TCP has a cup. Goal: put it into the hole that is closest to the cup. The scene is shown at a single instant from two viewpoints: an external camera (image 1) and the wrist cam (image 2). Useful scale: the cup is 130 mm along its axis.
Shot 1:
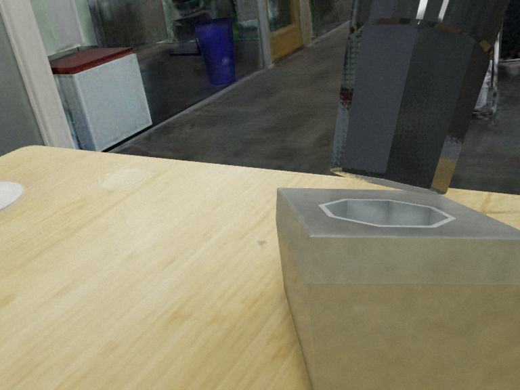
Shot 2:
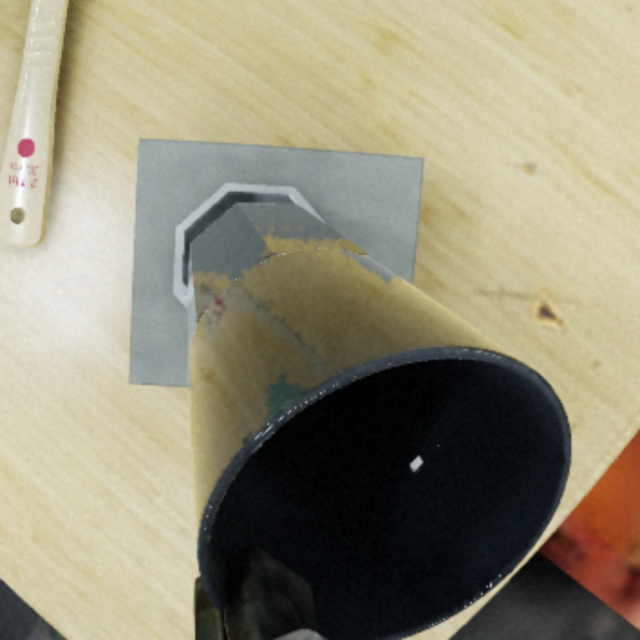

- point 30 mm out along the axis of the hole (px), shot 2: (262, 281)
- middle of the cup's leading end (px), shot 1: (386, 183)
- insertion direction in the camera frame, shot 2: [0.00, -0.16, 0.99]
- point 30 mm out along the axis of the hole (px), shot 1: (390, 147)
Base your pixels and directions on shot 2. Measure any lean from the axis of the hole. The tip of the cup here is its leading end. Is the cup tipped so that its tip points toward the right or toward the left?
Its tip points toward the left.
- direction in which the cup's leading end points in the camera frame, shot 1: [-0.22, 0.98, 0.01]
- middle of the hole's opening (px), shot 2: (255, 265)
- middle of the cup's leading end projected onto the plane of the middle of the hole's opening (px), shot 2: (256, 264)
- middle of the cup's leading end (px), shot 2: (259, 271)
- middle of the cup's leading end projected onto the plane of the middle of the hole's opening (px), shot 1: (383, 211)
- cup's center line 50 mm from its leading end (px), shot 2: (297, 337)
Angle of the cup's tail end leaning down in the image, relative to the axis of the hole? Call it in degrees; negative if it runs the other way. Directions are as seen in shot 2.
12
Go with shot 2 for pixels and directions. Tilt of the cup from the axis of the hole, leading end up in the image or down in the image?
up
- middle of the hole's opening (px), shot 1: (384, 211)
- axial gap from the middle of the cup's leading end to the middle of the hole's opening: 13.3 mm
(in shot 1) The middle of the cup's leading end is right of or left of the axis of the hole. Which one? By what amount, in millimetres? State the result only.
left, 0.5 mm
